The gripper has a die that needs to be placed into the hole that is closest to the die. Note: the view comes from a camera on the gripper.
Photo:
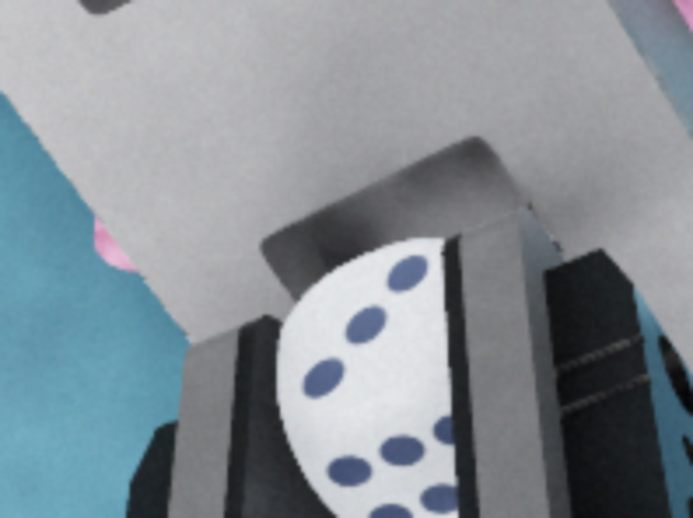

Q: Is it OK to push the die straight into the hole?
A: Not yet. Tilt the die's tail end 7.2° left and 10.3° to the near side, pivoting on its leading end. Twist it 2.2° counterclockwise, as seen from its tail end. Shift the die 2.7 mm to the far side. Then slide it straight in.

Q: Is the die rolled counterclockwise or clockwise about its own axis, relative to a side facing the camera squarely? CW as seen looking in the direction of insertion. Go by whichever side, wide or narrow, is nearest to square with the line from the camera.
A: counterclockwise
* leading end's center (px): (414, 314)
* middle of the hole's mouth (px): (433, 286)
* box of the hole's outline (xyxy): [251, 128, 614, 432]
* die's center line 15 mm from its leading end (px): (423, 447)
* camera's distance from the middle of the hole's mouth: 19.3 cm
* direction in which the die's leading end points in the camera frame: [-0.04, -0.62, 0.79]
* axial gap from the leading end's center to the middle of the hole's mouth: 8.7 mm
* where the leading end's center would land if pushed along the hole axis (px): (420, 259)
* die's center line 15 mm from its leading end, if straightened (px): (402, 420)
